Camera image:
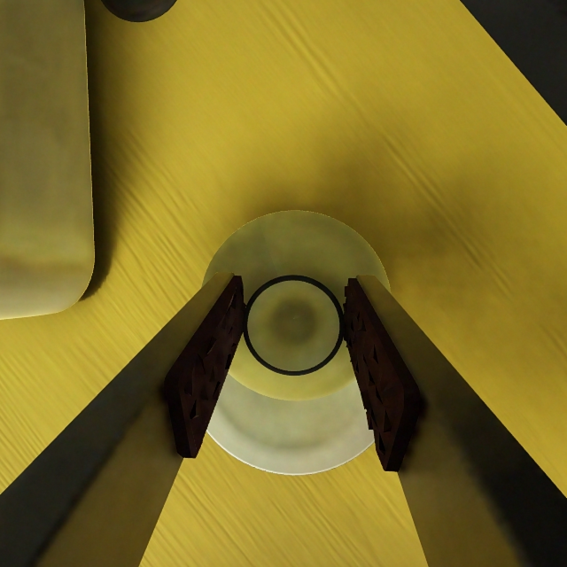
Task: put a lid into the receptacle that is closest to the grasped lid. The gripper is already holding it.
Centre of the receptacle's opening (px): (292, 364)
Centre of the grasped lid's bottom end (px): (293, 307)
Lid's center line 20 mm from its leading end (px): (293, 317)
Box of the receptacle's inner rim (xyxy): [187, 257, 400, 470]
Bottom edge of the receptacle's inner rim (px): (292, 471)
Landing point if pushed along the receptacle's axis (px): (293, 306)
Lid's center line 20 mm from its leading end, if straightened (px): (294, 314)

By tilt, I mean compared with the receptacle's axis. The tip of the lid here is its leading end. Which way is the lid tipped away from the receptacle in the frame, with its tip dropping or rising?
rising

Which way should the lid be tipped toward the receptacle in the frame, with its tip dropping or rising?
dropping

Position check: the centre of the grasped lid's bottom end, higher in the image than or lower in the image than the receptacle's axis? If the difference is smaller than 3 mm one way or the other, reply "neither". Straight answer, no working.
Higher

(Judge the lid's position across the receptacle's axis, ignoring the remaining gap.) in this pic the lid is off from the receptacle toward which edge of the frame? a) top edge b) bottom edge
a

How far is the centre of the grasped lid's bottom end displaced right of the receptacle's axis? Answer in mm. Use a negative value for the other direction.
0.6

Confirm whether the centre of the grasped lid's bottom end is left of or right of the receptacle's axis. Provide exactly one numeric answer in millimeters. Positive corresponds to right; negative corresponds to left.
0.6
